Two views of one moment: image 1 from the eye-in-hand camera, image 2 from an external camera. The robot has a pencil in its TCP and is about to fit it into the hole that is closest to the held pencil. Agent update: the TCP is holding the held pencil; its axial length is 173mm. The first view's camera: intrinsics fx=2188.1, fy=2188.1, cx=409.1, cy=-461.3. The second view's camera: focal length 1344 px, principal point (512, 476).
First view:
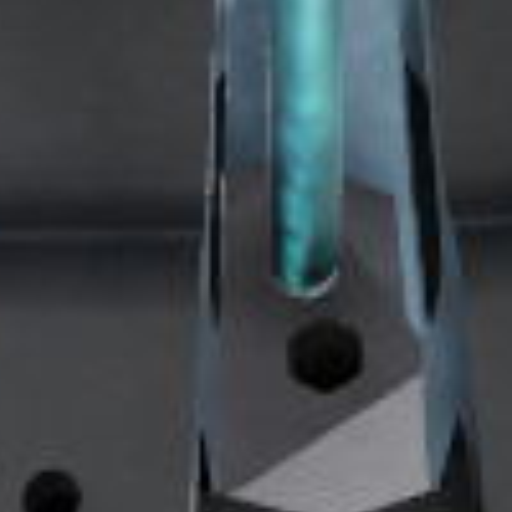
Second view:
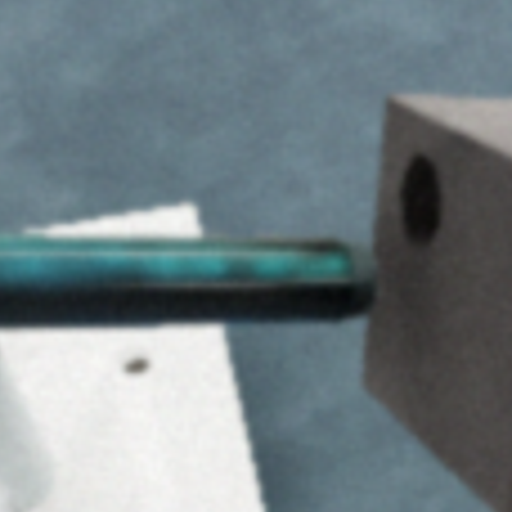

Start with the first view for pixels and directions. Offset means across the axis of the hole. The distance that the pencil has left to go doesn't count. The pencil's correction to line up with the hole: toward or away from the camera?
Toward

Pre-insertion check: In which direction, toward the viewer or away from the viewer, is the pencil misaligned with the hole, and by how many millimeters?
Away from the viewer, 7.4 mm

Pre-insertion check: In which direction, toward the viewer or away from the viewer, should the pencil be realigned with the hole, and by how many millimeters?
Toward the viewer, 7.4 mm

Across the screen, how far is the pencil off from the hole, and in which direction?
2.1 mm to the left

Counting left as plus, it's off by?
2.1 mm
